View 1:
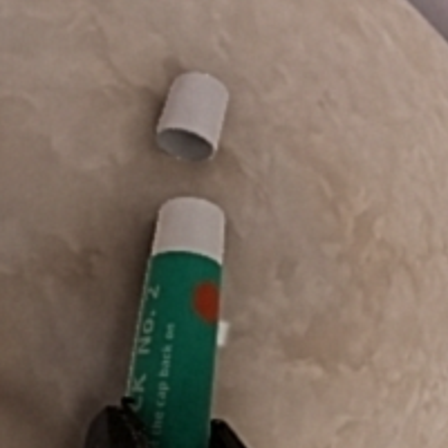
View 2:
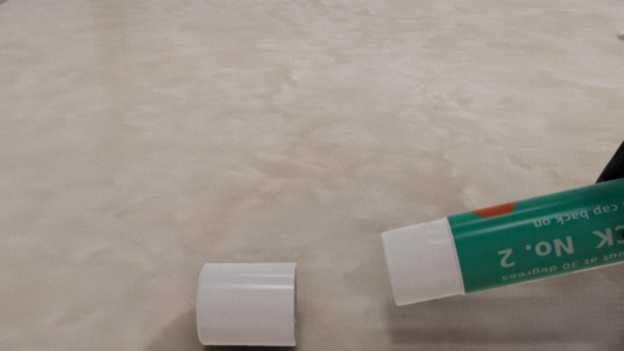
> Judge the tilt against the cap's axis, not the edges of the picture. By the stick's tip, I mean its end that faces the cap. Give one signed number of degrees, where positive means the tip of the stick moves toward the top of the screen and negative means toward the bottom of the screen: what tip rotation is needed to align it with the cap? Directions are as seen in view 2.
12
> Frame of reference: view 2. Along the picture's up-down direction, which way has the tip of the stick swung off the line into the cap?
Downward
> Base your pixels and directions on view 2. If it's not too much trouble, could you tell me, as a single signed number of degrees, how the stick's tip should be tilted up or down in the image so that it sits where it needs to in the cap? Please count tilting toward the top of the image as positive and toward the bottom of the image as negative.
+12°
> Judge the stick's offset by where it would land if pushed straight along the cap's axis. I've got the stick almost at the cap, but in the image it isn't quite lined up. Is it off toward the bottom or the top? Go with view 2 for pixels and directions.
top
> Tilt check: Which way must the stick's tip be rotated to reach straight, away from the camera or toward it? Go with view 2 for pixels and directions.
The tip must be rotated 7° toward the camera.
